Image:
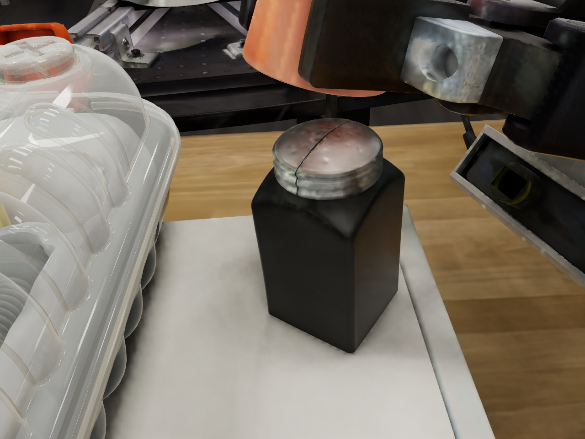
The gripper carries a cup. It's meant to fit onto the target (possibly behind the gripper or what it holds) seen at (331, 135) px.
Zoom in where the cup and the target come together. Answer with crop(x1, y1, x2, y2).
crop(200, 0, 450, 250)
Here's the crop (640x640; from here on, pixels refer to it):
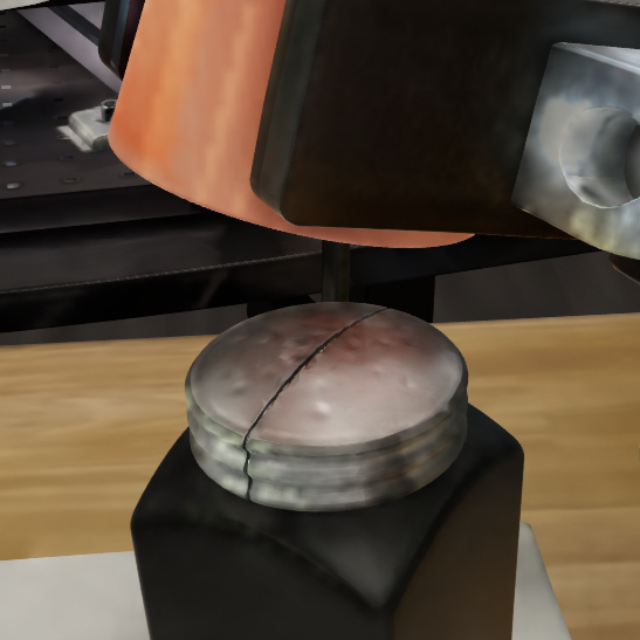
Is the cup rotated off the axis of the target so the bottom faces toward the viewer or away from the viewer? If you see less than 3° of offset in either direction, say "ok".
Toward
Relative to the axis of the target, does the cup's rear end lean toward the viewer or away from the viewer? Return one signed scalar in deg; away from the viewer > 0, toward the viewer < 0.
7
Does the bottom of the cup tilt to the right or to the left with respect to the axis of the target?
Left
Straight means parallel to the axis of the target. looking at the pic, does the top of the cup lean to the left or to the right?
right
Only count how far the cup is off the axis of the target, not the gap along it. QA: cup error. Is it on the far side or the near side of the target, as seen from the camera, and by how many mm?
Far side, 7.6 mm
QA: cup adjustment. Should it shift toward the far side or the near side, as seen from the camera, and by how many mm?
Near side, 7.6 mm
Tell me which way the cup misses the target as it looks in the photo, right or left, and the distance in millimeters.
Left, 3.8 millimeters
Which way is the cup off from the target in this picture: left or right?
left
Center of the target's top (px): (335, 345)
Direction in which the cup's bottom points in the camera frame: [-0.22, 0.82, 0.52]
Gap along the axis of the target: 15.8 mm
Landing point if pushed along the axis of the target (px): (299, 313)
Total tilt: 17°
